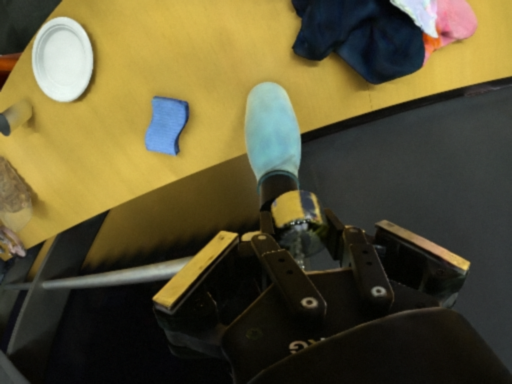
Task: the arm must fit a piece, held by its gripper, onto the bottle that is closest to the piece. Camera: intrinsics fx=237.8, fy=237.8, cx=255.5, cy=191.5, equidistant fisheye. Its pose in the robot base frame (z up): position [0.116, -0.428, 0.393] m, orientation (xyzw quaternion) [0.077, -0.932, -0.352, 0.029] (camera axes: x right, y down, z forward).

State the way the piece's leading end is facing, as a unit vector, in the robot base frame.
[-0.01, 0.08, -1.00]
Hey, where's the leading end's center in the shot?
x=296, y=211
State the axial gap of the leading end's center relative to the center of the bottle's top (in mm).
10.0
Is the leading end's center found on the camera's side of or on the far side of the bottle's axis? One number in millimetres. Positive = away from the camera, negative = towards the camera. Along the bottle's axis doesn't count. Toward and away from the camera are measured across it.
-9.7
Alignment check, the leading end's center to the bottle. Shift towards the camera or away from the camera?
Away
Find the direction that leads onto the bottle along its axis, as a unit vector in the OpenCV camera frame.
[0.00, -0.66, 0.75]
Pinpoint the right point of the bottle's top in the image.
x=302, y=209
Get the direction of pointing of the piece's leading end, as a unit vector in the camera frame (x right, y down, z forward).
[0.00, -0.60, 0.80]
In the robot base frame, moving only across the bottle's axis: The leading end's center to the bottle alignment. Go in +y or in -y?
+y
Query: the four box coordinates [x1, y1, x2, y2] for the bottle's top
[259, 197, 301, 226]
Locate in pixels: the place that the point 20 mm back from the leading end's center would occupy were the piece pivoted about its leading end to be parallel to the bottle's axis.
x=299, y=232
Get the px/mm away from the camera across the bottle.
0.9
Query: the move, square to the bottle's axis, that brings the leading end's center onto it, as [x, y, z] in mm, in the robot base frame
[7.6, 13.0, 0.0]
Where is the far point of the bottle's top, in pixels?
x=283, y=226
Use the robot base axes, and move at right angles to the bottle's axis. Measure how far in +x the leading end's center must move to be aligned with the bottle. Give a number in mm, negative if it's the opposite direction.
7.6
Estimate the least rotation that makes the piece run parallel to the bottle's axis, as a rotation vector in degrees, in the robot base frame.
[-4, 0, 0]
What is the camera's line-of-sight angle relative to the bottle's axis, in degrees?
47
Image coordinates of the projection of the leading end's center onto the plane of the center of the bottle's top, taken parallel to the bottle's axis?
x=294, y=201
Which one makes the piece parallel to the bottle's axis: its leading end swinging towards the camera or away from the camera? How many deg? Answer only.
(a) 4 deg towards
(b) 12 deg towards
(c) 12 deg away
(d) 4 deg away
a
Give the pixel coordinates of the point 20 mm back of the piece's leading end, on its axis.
x=300, y=231
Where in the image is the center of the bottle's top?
x=280, y=212
